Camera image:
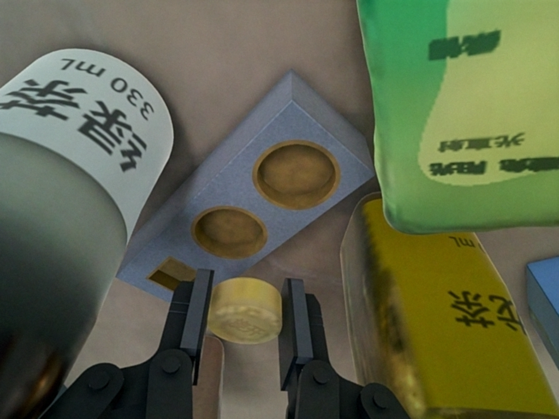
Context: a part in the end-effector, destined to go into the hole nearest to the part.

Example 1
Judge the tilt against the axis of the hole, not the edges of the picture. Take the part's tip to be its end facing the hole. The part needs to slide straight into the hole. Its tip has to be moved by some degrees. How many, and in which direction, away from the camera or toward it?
2.5 degrees, away from the camera.
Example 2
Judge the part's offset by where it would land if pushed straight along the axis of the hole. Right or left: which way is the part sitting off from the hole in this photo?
right
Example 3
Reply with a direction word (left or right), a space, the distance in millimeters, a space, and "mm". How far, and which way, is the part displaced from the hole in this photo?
right 11.3 mm
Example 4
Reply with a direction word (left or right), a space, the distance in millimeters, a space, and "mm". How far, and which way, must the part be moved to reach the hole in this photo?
left 11.3 mm
